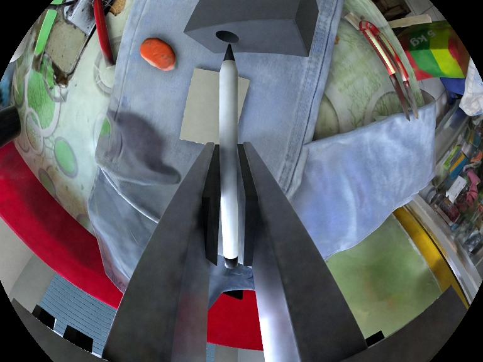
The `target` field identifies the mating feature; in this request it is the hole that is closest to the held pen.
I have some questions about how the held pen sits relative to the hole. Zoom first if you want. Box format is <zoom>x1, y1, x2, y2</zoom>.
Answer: <zoom>180, 0, 280, 100</zoom>
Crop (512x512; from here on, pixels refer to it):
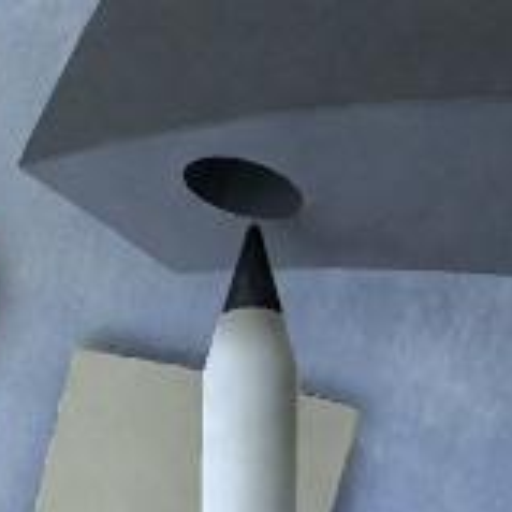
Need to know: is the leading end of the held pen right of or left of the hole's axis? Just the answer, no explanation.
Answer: Right
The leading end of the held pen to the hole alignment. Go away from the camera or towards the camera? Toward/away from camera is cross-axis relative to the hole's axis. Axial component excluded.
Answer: Towards
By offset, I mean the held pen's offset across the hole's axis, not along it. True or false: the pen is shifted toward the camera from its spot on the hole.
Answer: False
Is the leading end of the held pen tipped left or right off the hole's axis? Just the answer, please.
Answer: Left
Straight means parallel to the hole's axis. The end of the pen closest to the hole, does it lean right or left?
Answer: It leans left.
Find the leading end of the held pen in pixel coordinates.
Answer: (254, 221)
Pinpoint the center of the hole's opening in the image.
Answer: (242, 189)
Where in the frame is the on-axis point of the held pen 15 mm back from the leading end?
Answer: (251, 345)
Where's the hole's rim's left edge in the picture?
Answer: (182, 172)
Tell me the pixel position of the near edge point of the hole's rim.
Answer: (253, 161)
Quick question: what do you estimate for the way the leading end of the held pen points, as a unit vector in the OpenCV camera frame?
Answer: [0.00, -0.96, -0.28]
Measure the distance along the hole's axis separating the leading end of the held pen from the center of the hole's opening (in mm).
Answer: 1.6
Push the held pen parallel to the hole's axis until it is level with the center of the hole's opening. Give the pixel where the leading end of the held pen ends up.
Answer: (258, 209)
